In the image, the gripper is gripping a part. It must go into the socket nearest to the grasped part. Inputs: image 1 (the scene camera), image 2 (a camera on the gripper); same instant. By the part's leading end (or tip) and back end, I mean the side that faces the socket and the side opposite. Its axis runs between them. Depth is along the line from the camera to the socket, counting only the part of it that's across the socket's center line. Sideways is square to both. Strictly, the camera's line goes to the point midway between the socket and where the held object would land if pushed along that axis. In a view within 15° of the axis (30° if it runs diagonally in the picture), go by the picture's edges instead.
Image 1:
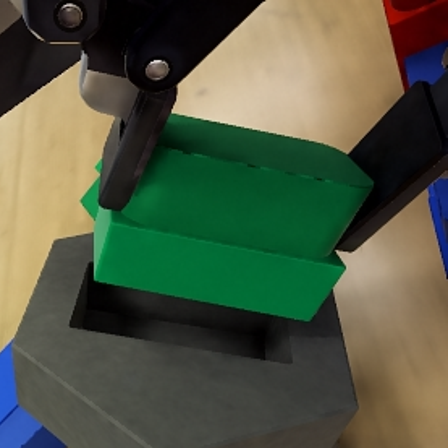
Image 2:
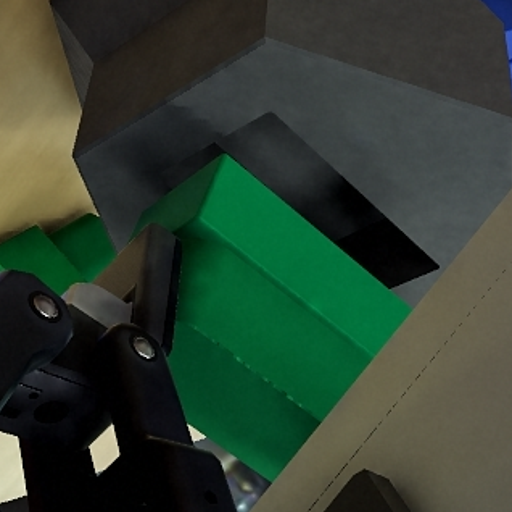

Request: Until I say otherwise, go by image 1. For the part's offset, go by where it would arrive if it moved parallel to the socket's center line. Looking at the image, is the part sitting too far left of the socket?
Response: No
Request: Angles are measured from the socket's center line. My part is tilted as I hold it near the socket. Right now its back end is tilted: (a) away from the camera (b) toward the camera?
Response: a
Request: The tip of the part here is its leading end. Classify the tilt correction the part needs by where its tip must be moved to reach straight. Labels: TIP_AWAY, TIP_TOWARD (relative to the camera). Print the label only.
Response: TIP_AWAY
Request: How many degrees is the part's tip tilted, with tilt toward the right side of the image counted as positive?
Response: -10°
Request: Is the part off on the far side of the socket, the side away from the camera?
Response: Yes
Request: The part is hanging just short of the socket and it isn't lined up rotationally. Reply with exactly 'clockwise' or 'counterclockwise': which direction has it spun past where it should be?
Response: counterclockwise
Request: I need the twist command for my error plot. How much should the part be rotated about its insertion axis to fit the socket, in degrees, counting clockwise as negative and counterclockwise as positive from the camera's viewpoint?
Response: -10°
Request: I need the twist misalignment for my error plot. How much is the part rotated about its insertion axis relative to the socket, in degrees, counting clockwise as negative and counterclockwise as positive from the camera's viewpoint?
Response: 10°
